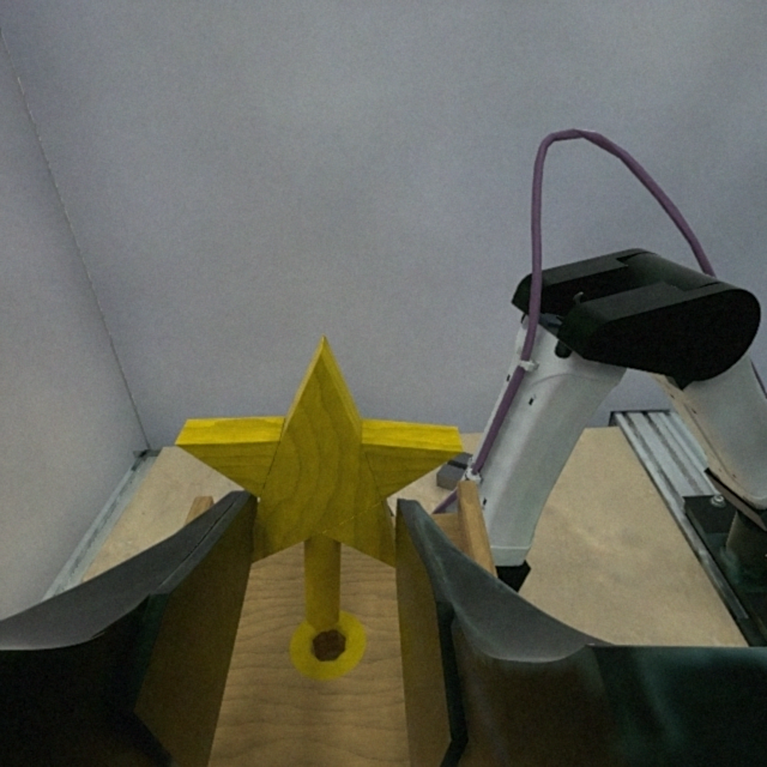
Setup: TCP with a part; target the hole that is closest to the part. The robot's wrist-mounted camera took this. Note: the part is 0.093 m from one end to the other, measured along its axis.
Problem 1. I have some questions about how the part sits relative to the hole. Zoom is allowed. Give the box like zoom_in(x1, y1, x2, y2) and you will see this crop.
zoom_in(240, 520, 410, 690)
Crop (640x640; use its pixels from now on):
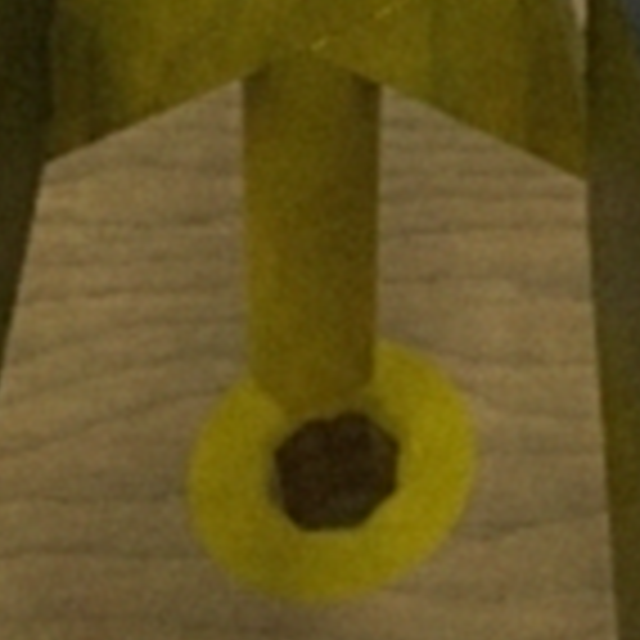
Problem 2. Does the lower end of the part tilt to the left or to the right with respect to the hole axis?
Left
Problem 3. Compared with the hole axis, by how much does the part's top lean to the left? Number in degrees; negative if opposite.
-7
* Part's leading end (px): (313,379)
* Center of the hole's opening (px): (332,462)
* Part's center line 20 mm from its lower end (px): (313,203)
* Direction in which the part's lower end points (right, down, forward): [-0.05, 0.88, 0.48]
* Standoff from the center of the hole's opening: 11.1 mm
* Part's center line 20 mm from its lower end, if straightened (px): (279,210)
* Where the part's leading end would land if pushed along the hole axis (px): (330,464)
